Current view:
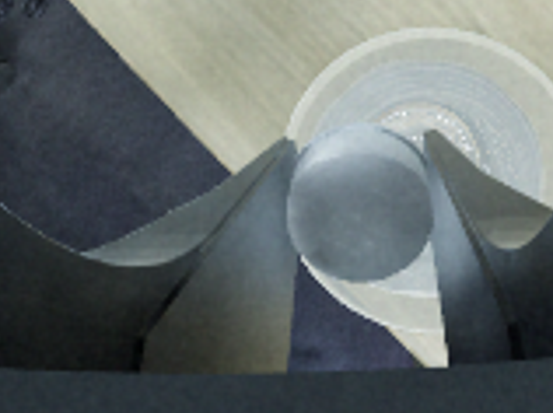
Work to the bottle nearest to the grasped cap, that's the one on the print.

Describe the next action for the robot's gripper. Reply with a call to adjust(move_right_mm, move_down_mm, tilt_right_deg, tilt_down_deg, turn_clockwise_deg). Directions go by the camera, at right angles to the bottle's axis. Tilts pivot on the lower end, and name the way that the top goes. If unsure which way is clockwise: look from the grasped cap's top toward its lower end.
adjust(10.4, -6.2, -5, -25, 0)
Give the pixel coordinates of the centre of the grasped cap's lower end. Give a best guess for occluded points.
(361, 193)
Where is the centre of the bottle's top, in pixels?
(417, 163)
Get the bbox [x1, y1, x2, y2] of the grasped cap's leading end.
[286, 122, 436, 259]
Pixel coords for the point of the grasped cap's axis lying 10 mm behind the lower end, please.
(359, 215)
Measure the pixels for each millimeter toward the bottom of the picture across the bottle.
5.0
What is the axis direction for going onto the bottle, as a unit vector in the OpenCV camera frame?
[0.11, 0.09, 0.99]
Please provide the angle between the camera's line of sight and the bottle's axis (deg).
5°
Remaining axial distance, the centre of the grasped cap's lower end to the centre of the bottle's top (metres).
Can't tell exactly when looking along the axis: probably 0.0050 to 0.0220 m. A look from the side would help.
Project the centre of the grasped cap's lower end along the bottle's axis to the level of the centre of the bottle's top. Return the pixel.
(366, 194)
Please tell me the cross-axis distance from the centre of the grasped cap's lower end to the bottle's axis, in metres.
0.0121 m
